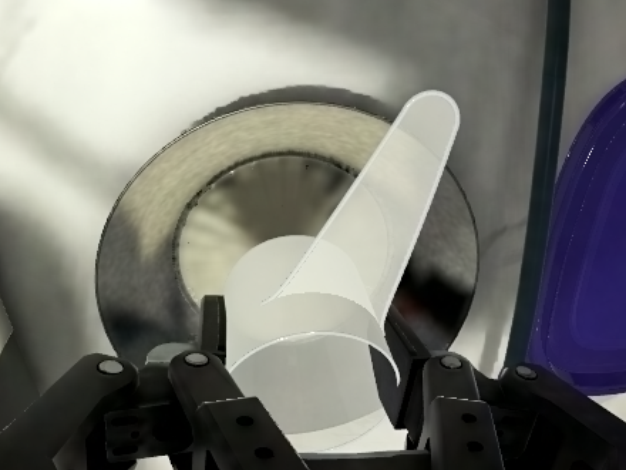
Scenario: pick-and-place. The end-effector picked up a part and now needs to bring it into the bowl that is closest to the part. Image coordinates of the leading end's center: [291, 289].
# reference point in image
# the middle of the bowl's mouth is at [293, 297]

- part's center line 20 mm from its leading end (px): [298, 330]
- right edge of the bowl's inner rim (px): [476, 255]
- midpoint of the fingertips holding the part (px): [295, 325]
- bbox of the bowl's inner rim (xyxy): [99, 106, 475, 432]
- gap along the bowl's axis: 4.5 mm
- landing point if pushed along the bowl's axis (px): [289, 282]

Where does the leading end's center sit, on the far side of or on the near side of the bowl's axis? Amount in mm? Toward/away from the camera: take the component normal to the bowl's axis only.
6.2 mm to the near side

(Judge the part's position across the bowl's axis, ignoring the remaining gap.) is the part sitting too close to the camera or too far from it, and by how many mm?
too close to the camera, 6.2 mm

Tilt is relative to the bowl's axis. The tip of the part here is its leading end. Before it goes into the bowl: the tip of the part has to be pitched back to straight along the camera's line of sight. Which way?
Away from the lens

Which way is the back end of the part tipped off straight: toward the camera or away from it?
The back end is tipped away from the camera.
